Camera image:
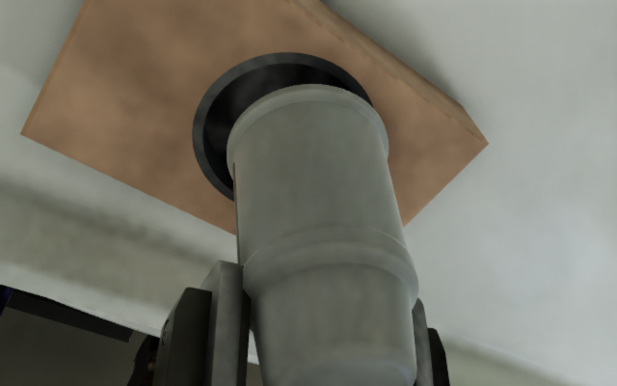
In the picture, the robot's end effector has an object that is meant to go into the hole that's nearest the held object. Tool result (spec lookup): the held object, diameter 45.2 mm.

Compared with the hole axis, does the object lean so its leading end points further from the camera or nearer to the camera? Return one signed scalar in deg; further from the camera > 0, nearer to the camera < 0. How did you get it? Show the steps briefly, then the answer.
Leading end at (307, 151)
50 mm back along its center line: (328, 299)
If it were straight, that would be at (329, 278)
The difference has a component of 22.7 px further from the camera
At about 3.31 px/mm, that's 22.7 / 3.31 = 6.9 mm
Its rear end leans asin(6.9 / 50) = 8° that way, so its leading end points nearer to the camera
=> -8
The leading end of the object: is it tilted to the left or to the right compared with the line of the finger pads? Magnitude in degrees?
0°
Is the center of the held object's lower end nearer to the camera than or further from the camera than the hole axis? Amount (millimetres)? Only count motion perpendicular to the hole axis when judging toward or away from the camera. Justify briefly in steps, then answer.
Leading end at (307, 151), hole at (286, 141)
Gap along the axis ≈ 7.8 mm
Pushed straight in, it lands at (305, 137)
Its miss has a component of 1.4 px nearer to the camera
Scale that way ≈ 2.95 px/mm
Offset = 1.4 / 2.95 = 0.5 mm
=> 0.5 mm nearer
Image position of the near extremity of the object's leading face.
(298, 82)
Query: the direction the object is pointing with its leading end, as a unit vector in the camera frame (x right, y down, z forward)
[-0.09, -0.69, 0.72]
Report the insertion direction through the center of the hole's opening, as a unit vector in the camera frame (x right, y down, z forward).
[-0.09, -0.59, 0.80]
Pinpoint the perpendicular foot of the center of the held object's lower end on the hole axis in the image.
(287, 155)
